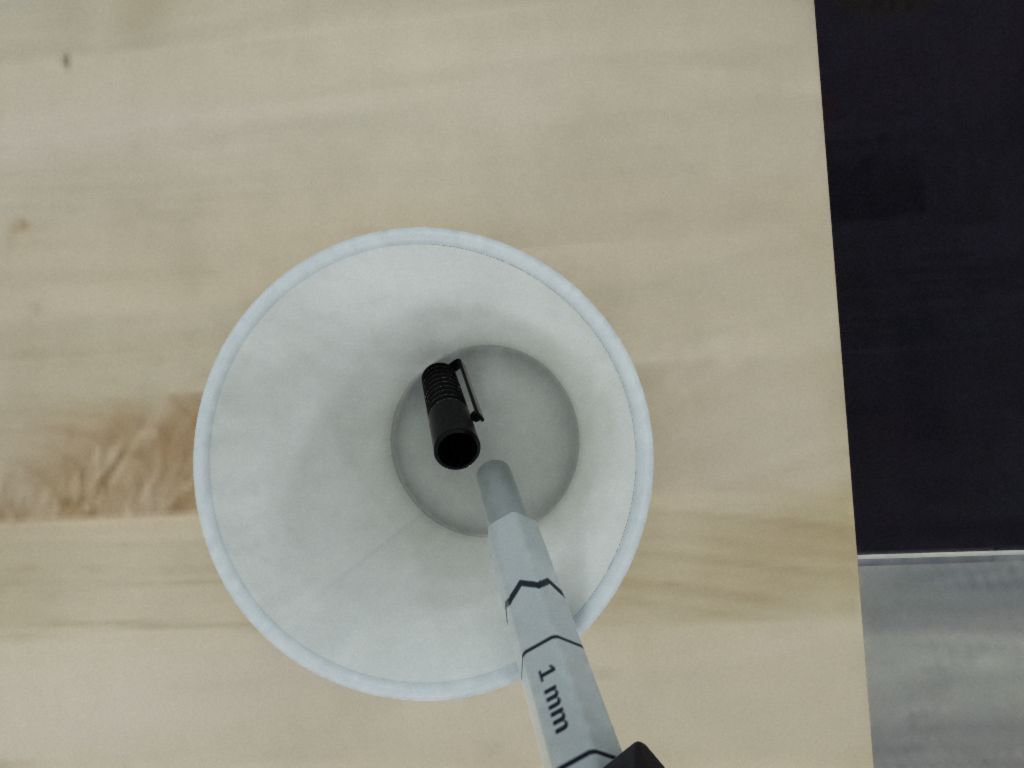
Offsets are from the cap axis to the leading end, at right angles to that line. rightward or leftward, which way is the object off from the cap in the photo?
rightward

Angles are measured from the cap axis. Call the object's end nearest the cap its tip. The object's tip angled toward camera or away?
away

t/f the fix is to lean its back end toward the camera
false

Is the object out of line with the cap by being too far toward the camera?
No

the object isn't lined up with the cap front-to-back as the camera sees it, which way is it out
back, away from the camera
